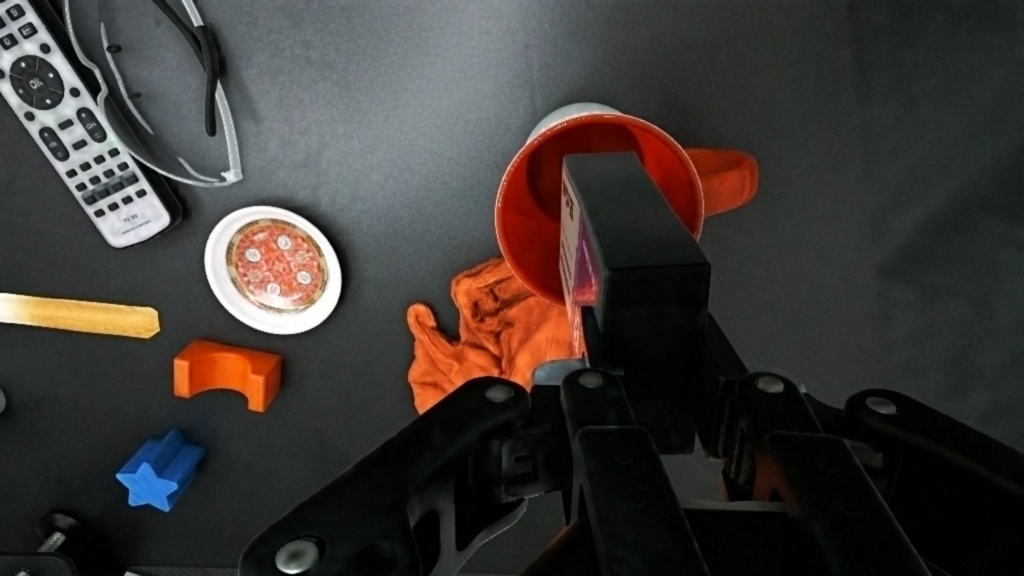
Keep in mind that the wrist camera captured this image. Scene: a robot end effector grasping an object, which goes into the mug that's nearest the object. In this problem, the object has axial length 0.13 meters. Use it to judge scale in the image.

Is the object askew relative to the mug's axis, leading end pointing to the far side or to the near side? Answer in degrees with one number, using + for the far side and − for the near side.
-1
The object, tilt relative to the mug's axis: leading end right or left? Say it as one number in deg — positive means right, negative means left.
-2
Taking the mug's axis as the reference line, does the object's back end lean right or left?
right
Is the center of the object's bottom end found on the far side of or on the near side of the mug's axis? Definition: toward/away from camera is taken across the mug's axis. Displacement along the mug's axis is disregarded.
near side
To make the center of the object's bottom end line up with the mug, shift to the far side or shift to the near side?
far side
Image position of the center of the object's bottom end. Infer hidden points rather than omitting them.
(594, 213)
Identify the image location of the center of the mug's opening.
(598, 220)
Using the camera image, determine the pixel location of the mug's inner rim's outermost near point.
(572, 125)
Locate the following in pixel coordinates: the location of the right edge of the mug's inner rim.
(695, 192)
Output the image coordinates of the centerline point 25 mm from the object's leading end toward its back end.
(601, 231)
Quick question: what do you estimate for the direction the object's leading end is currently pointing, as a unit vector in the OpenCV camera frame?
[0.01, -0.40, 0.92]
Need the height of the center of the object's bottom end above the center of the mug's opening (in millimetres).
1
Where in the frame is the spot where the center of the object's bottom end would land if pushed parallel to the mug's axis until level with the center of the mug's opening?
(594, 212)
